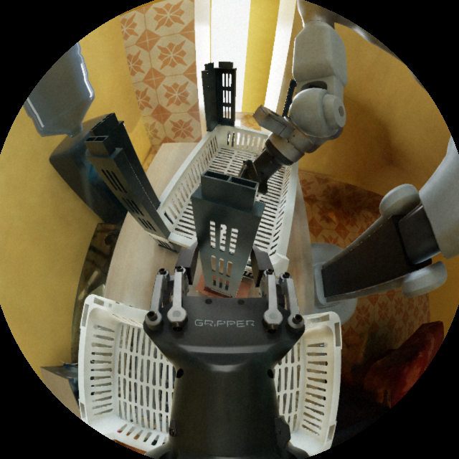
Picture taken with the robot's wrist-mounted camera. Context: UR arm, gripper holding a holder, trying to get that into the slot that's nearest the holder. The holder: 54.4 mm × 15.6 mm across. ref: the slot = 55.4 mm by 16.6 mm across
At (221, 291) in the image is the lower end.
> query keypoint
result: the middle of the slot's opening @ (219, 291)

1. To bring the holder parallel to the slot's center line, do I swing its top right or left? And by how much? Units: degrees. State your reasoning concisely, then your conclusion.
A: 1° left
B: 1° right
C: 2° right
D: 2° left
Lower end at (221, 291)
50 mm back along its center line: (222, 281)
If it were straight, that would be at (221, 288)
The difference has a component of 1.0 px right
At about 0.66 px/mm, that's 1.0 / 0.66 = 1.5 mm
Its top leans asin(1.5 / 50) = 2° that way, so its lower end points left
Answer: D
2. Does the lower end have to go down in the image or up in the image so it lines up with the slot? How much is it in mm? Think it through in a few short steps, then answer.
Lower end at (221, 291), slot at (219, 291)
Gap along the axis ≈ 6.2 mm
Pushed straight in, it lands at (221, 291)
Its miss has a component of 0.2 px down in the image
Scale that way ≈ 0.53 px/mm
Offset = 0.2 / 0.53 = 0.4 mm
Answer: 0.4 mm up
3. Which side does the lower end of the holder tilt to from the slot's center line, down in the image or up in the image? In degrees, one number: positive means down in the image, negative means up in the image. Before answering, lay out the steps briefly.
Lower end at (221, 291)
50 mm back along its center line: (222, 281)
If it were straight, that would be at (221, 288)
The difference has a component of 6.6 px up in the image
At about 0.64 px/mm, that's 6.6 / 0.64 = 10.3 mm
Its top leans asin(10.3 / 50) = 12° that way, so its lower end points down in the image
Answer: 12
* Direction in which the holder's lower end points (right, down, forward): [-0.06, 0.63, 0.78]
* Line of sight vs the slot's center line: 6°
